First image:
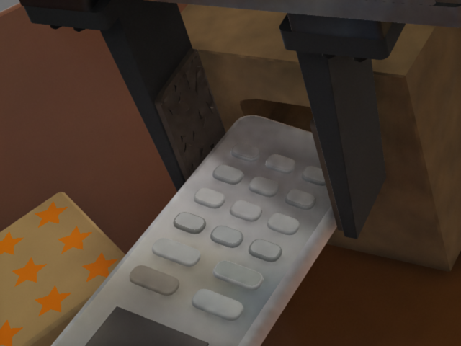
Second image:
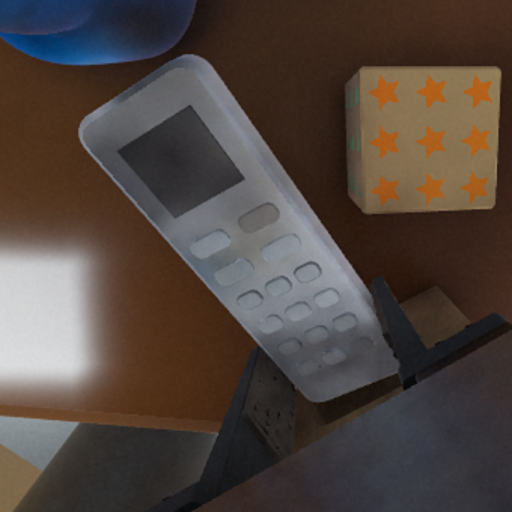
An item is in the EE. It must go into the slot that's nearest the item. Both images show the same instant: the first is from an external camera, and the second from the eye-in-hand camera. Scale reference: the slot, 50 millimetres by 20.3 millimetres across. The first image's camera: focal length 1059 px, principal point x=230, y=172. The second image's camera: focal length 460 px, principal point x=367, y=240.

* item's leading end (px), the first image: x=306, y=145
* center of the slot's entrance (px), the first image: x=308, y=128
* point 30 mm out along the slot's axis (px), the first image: x=266, y=193
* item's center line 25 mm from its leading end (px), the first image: x=274, y=188
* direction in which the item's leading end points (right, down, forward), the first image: [0.44, -0.56, 0.70]
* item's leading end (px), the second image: x=361, y=376
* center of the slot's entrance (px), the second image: x=366, y=388
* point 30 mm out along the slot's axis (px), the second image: x=333, y=329
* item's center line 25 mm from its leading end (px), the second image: x=330, y=337
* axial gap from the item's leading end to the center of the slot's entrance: 3.5 mm
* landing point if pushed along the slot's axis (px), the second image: x=365, y=383
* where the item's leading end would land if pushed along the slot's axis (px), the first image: x=310, y=137

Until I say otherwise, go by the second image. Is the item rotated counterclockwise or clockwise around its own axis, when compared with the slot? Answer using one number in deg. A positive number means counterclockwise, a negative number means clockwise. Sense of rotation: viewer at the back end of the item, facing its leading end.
-15

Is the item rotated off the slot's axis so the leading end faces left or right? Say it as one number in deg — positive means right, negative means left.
7

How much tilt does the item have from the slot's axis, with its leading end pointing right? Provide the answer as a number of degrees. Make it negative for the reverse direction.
7

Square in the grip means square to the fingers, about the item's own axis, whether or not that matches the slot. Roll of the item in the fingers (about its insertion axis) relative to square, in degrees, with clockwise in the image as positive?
12°

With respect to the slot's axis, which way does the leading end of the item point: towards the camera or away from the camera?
away

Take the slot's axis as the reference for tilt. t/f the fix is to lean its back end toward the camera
false

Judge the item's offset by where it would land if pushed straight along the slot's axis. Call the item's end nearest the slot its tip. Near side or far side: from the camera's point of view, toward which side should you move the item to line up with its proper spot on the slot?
Near side

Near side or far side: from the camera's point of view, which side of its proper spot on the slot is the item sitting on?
Far side
